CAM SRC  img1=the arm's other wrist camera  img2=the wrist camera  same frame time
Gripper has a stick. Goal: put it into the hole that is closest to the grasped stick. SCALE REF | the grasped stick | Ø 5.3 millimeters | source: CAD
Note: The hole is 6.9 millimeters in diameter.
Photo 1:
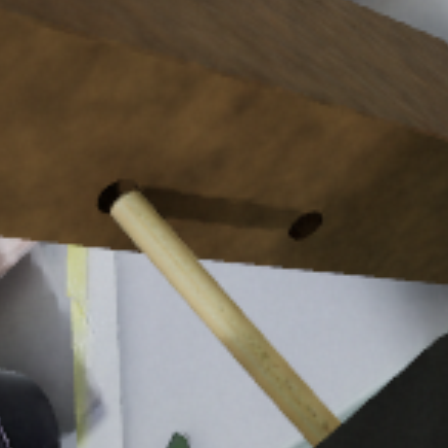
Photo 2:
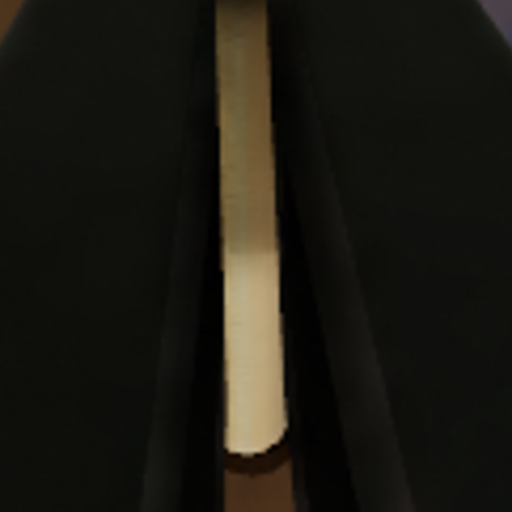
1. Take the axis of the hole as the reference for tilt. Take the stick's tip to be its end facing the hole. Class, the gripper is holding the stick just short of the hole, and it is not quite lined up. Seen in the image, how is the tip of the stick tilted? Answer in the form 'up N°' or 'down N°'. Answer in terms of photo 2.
down 24°
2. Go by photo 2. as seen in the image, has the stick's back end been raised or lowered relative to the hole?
it's been raised.
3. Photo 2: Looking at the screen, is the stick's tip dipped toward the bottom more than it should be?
Yes
